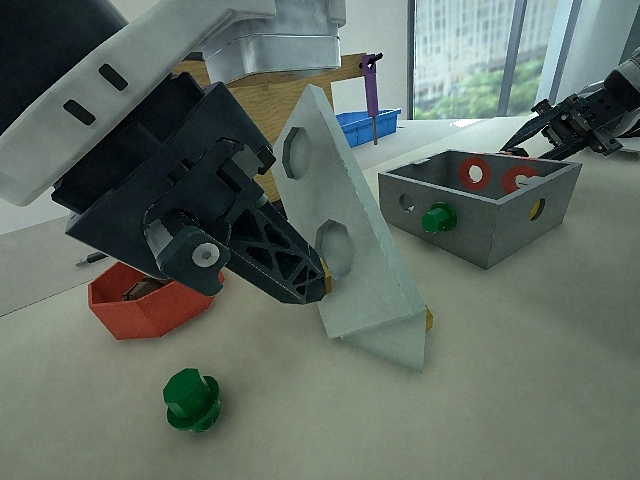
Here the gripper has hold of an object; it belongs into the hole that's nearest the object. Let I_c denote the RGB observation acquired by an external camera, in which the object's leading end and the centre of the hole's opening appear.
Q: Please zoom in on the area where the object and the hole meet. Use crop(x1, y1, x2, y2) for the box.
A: crop(220, 170, 420, 370)
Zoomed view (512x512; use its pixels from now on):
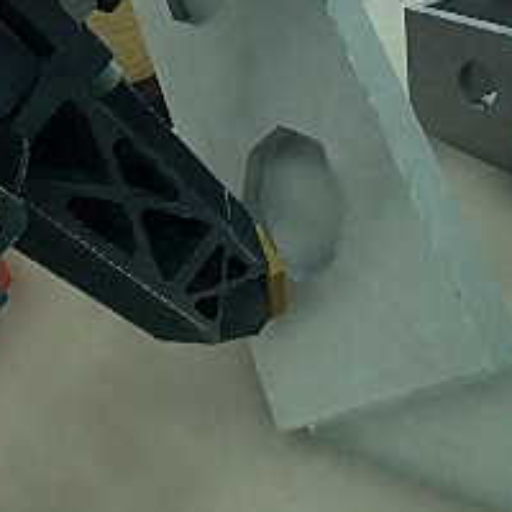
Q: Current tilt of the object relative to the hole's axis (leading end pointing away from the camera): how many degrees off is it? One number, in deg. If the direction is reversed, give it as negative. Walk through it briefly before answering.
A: Leading end at [247, 265]
10 mm back along its center line: [213, 282]
If it were straight, that would be at [212, 272]
The difference has a component of 2.2 px further from the camera
At about 2.43 px/mm, that's 2.2 / 2.43 = 0.9 mm
Its rear end leans asin(0.9 / 10) = 5° that way, so its leading end points nearer to the camera
Final answer: -5
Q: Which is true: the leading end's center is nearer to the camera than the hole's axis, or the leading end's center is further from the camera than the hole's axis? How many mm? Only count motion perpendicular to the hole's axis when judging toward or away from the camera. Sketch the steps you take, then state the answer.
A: Leading end at [247, 265], hole at [287, 203]
Gap along the axis ≈ 4.7 mm
Pushed straight in, it lands at [263, 261]
Its miss has a component of 34.5 px further from the camera
Scale that way ≈ 2.71 px/mm
Offset = 34.5 / 2.71 = 12.7 mm
Final answer: Further, 12.7 mm
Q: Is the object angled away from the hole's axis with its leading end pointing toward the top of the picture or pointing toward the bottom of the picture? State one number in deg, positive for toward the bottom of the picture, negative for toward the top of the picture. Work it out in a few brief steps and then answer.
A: Leading end at [247, 265]
10 mm back along its center line: [213, 282]
If it were straight, that would be at [212, 272]
The difference has a component of 10.1 px toward the bottom of the picture
At about 4.47 px/mm, that's 10.1 / 4.47 = 2.3 mm
Its rear end leans asin(2.3 / 10) = 13° that way, so its leading end points toward the top of the picture
Final answer: -13
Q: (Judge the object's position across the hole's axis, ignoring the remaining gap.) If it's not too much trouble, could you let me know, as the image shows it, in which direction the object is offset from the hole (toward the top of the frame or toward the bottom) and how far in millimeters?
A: Toward the bottom of the frame, 12.3 mm
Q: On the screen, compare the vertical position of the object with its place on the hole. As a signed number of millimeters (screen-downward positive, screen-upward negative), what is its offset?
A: +12.3 mm
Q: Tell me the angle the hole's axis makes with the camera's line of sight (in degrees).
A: 50°
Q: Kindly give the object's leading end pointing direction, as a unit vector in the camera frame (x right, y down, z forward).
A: [0.77, -0.32, 0.55]
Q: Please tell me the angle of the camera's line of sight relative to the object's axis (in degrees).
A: 61°
